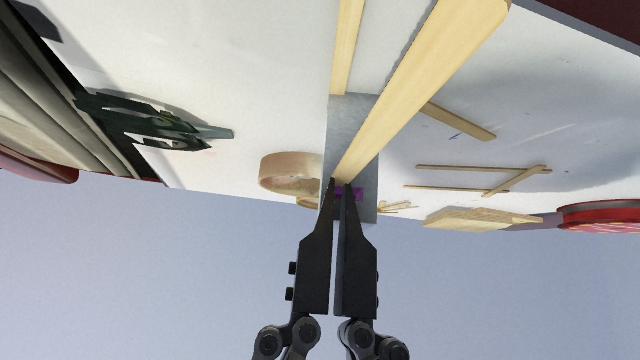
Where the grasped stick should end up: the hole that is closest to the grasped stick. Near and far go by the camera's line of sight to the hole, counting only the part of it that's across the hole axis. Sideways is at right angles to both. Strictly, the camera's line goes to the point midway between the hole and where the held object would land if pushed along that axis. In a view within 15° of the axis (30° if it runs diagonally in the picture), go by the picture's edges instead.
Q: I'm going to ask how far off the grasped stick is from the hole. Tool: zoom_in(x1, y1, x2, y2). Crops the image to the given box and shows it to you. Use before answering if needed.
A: zoom_in(300, 140, 400, 240)
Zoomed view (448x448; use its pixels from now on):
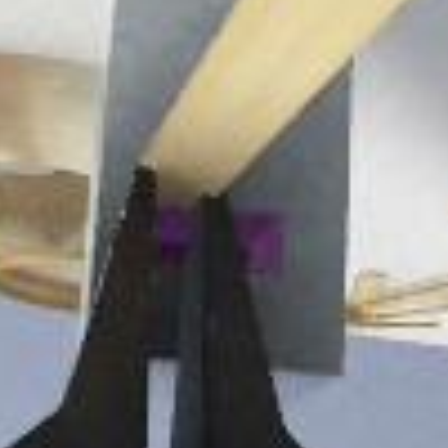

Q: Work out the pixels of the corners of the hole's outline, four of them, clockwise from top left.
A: (158, 205), (273, 216), (271, 270), (154, 259)

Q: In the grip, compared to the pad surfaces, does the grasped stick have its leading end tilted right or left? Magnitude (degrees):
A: 1° left

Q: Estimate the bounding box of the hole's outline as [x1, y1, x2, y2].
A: [154, 205, 273, 270]

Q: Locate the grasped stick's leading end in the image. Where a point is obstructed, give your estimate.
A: (167, 191)

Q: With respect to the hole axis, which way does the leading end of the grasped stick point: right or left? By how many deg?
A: 4° left

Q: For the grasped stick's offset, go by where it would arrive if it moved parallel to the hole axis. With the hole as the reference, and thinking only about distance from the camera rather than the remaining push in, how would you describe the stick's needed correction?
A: Closer to the camera

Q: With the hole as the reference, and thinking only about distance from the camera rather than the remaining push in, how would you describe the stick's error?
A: Further from the camera than the target

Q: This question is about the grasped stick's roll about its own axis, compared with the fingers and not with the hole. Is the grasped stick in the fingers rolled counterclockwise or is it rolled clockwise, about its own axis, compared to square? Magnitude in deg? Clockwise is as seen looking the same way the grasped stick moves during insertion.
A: 21° clockwise

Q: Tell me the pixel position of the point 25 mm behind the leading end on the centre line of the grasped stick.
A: (211, 133)

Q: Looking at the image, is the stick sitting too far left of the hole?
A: Yes

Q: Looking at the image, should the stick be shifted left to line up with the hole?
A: No

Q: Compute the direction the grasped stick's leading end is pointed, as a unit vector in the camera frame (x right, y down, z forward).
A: [-0.11, 0.22, 0.97]

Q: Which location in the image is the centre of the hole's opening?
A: (214, 237)

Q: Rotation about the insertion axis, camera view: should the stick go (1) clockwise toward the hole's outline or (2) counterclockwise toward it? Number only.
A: 2

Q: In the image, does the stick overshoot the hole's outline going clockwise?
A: Yes.

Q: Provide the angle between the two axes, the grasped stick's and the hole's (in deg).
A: 4
